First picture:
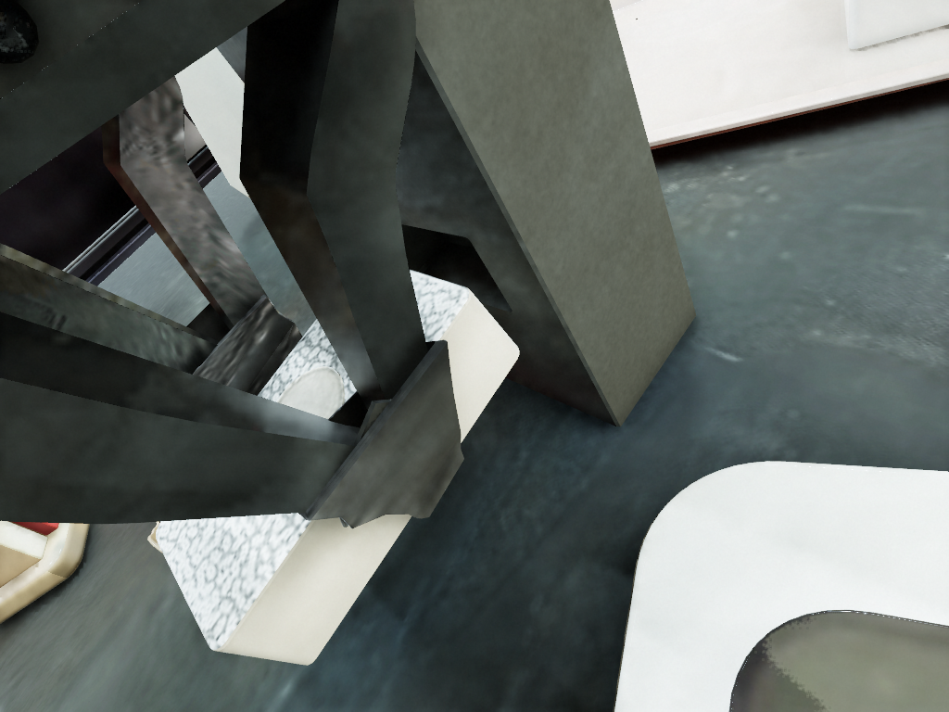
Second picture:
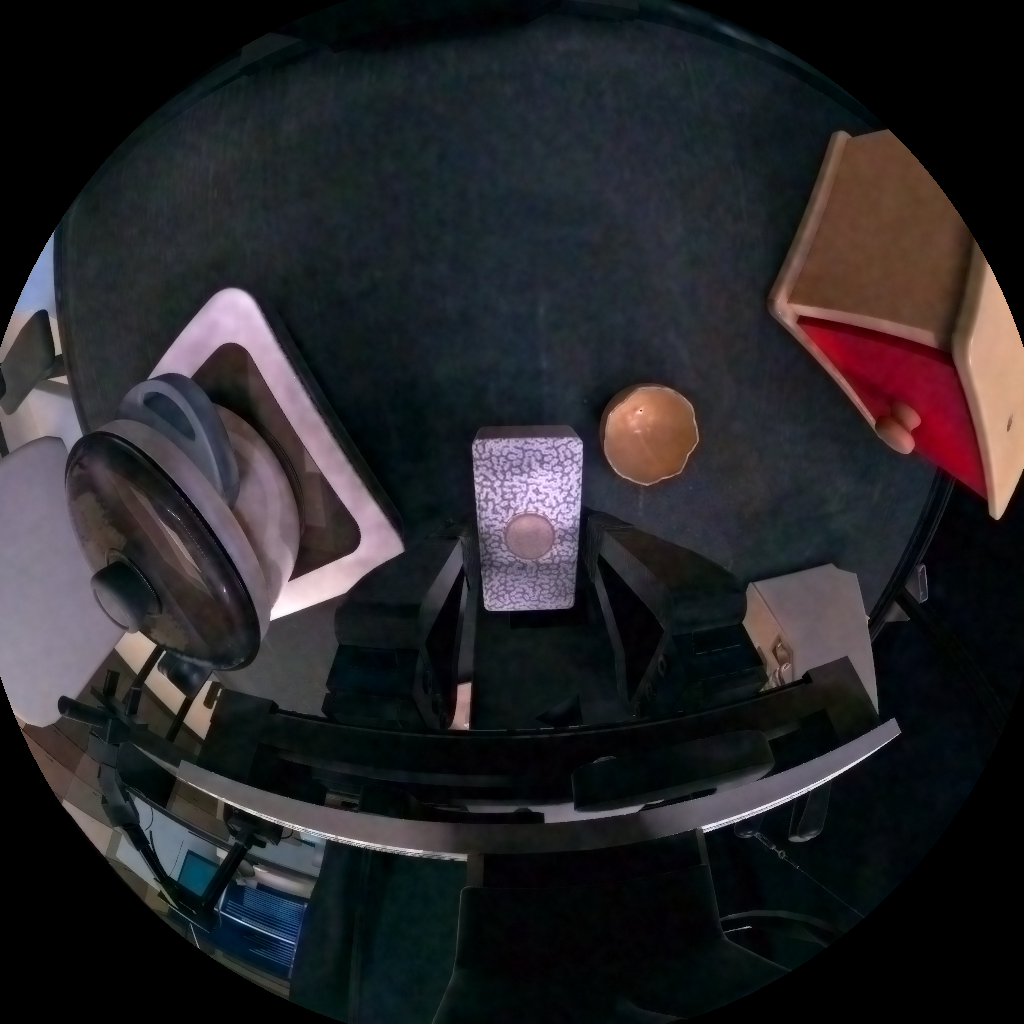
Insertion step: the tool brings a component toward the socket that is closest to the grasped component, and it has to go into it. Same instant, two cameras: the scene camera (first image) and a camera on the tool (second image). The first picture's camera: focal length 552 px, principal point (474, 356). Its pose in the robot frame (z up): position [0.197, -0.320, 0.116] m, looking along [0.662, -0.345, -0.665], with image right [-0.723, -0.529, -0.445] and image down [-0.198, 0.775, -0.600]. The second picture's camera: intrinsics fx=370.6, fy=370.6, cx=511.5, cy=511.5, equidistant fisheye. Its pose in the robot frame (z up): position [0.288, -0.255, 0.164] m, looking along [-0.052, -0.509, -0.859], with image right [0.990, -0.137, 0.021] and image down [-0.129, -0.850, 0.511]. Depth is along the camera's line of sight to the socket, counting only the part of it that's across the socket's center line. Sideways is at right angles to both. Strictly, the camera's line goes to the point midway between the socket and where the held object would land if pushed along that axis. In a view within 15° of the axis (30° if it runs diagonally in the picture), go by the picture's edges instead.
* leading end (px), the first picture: (441, 300)
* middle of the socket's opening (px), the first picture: (436, 263)
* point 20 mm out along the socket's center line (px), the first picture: (378, 327)
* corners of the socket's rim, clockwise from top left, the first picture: (364, 216), (468, 237), (514, 313), (413, 281)
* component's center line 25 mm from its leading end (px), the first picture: (370, 397)
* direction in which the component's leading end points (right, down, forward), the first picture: [0.56, -0.80, 0.20]
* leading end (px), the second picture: (528, 595)
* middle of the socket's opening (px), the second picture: (551, 608)
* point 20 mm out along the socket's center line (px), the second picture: (553, 574)
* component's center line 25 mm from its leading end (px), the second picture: (528, 545)
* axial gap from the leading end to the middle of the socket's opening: 8.3 mm
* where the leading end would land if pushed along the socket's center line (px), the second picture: (528, 608)
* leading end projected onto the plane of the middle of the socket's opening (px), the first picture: (466, 271)
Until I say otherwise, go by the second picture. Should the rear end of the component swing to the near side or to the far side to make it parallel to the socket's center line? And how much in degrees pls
near side, 6°
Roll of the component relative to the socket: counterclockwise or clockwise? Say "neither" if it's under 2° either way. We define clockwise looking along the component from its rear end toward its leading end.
neither
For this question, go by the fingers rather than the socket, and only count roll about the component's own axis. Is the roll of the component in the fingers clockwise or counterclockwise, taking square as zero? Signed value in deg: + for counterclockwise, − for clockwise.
0
